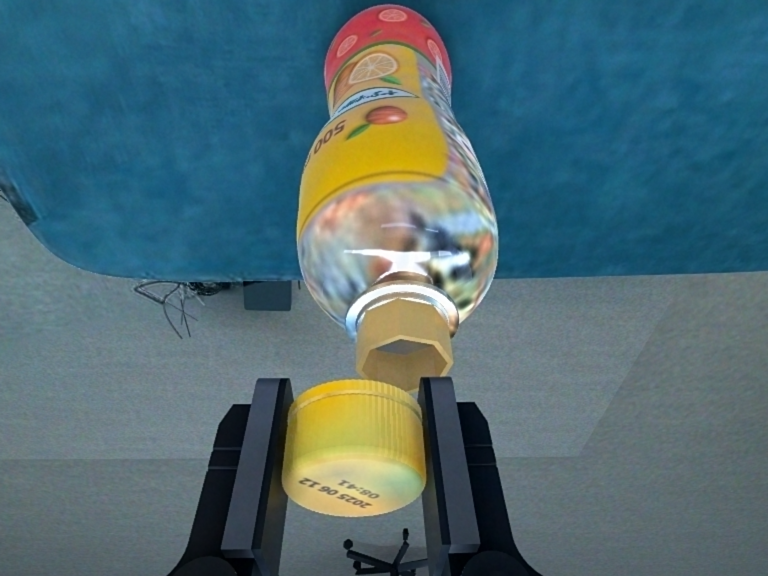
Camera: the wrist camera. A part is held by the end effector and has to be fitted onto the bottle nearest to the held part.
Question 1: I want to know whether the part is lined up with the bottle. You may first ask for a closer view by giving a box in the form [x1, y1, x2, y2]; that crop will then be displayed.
[210, 240, 520, 550]
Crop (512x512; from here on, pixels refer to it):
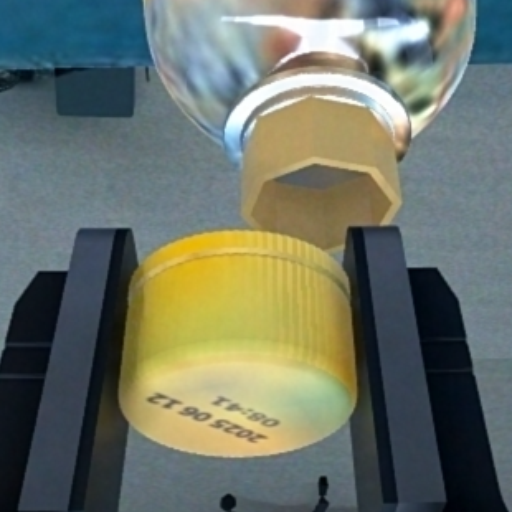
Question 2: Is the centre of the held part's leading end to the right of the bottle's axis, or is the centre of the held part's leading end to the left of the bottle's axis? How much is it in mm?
Left, 12 mm
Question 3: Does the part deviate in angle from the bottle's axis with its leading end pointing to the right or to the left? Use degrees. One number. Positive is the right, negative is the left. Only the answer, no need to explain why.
-1
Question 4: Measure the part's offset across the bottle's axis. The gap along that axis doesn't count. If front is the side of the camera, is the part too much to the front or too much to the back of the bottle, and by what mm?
Too much to the front, 3 mm.
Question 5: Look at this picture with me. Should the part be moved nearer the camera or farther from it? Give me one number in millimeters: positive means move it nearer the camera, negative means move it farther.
-3 mm
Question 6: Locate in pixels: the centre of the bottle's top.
(321, 209)
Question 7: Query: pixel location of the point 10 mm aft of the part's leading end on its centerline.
(239, 361)
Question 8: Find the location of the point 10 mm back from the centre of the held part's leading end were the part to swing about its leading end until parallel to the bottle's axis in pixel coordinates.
(238, 361)
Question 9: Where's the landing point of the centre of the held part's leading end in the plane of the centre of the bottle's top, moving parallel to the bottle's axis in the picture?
(243, 197)
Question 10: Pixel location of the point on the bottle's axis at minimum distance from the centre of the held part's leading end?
(326, 305)
